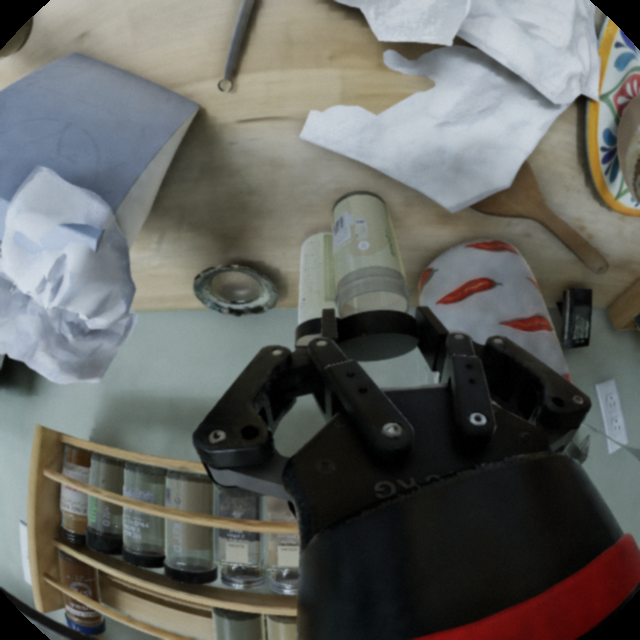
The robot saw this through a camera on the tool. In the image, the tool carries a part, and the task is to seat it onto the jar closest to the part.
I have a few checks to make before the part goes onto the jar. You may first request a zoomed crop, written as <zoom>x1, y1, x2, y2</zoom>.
<zoom>270, 240, 440, 410</zoom>
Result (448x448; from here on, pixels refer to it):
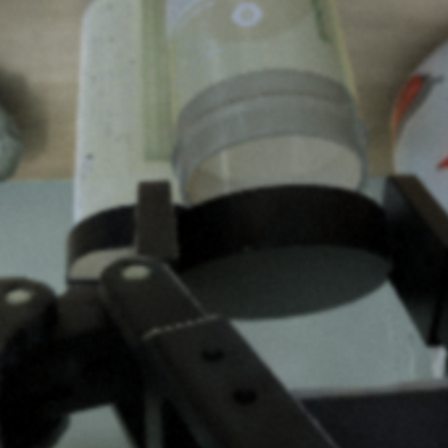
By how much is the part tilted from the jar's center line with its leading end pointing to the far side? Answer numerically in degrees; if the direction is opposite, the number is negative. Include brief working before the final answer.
If it were straight, the part would be seen about 63° from end-on
It's seen about 68° from end-on
Its back end leans 68 - 63 = 5° to the far side, so its leading end points to the near side
Answer: -5
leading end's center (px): (273, 234)
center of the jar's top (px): (275, 187)
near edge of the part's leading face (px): (266, 185)
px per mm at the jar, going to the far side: 2.1
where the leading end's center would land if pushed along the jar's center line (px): (266, 180)
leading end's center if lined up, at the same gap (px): (282, 241)
